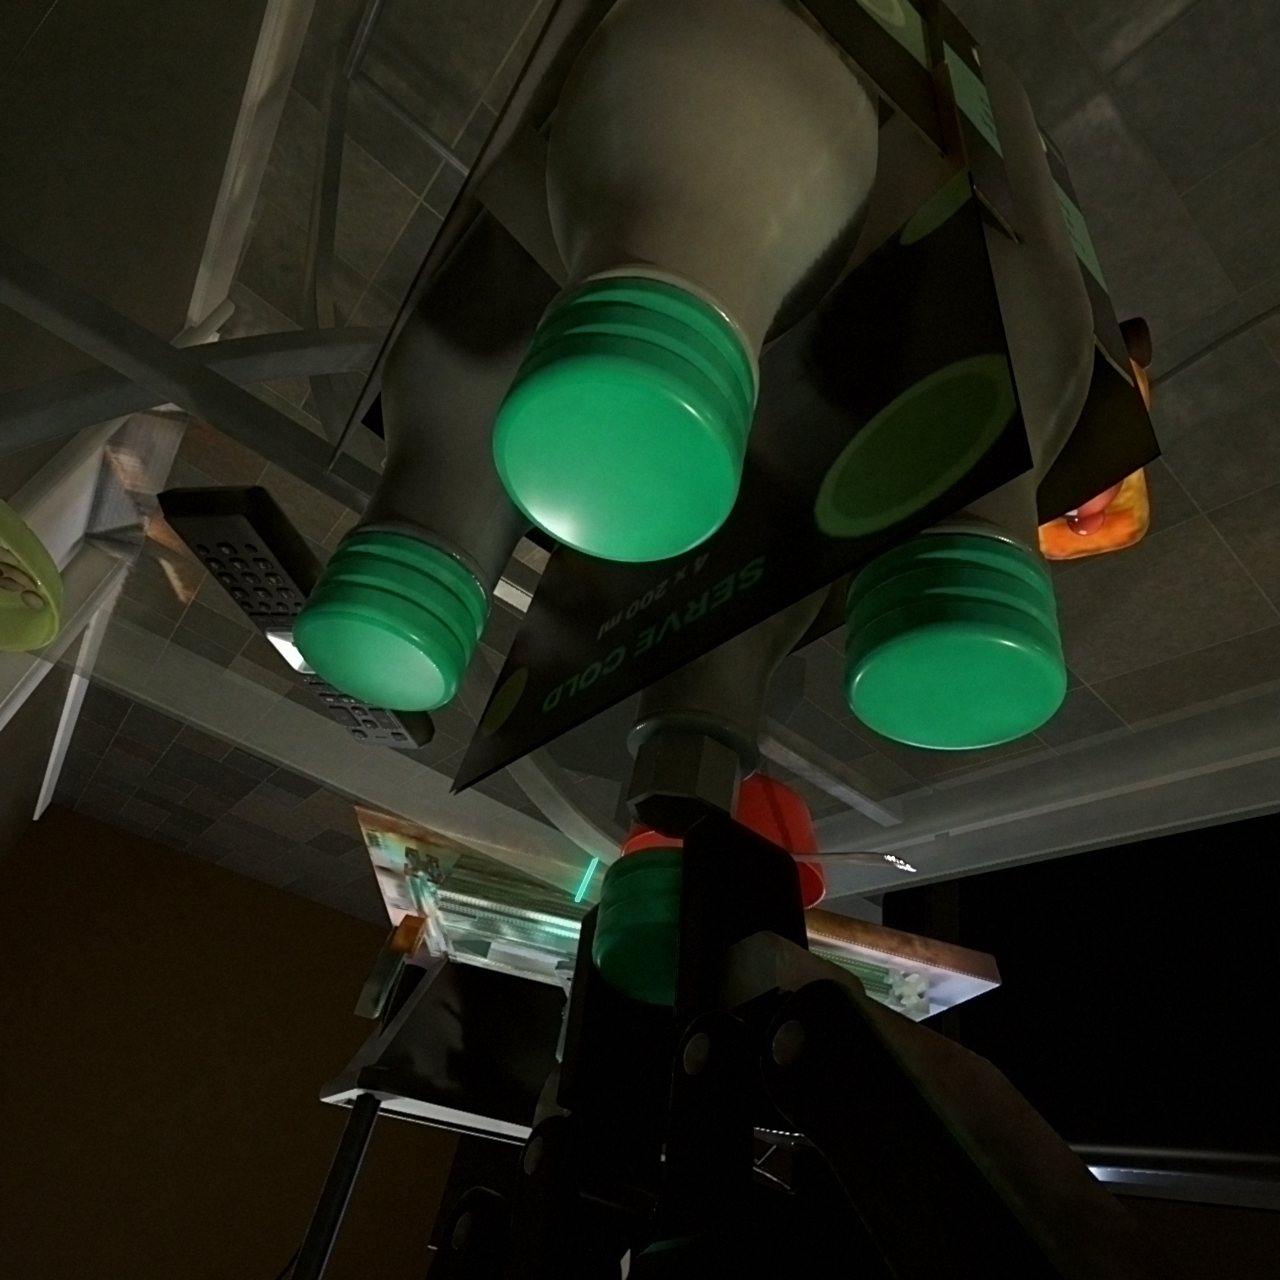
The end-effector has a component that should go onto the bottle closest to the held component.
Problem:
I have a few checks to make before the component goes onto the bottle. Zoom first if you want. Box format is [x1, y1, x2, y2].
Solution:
[530, 740, 820, 1030]
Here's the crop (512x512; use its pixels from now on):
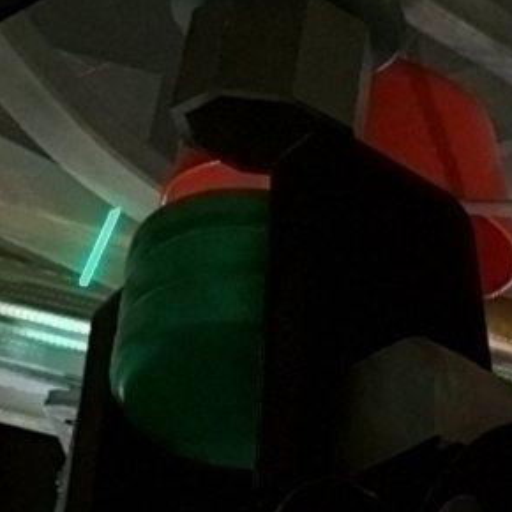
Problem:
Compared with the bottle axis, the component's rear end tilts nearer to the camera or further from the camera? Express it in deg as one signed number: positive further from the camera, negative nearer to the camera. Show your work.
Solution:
If it were straight, the component would be seen about 70° from end-on
It's seen about 53° from end-on
Its rear end leans 70 - 53 = 17° nearer to the camera, so its leading end points further from the camera
=> -17
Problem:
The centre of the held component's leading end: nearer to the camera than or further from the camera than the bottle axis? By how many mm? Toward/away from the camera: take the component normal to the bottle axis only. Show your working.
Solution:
Leading end at [250, 265], bottle at [263, 136]
Gap along the axis ≈ 10.0 mm
Pushed straight on, it lands at [265, 175]
Its miss has a component of 37.6 px further from the camera
Scale that way ≈ 4.02 px/mm
Offset = 37.6 / 4.02 = 9.4 mm
=> 9.4 mm further
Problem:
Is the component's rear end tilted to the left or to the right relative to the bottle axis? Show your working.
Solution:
Leading end at [250, 265]
10 mm back along its center line: [243, 351]
If it were straight, that would be at [233, 362]
The difference has a component of 8.5 px to the right
At about 10.22 px/mm, that's 8.5 / 10.22 = 0.8 mm
Its rear end leans asin(0.8 / 10) = 5° that way, so its leading end points to the left
=> Right
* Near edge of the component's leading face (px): [261, 184]
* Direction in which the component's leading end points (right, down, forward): [0.09, -0.58, 0.81]
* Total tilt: 17°
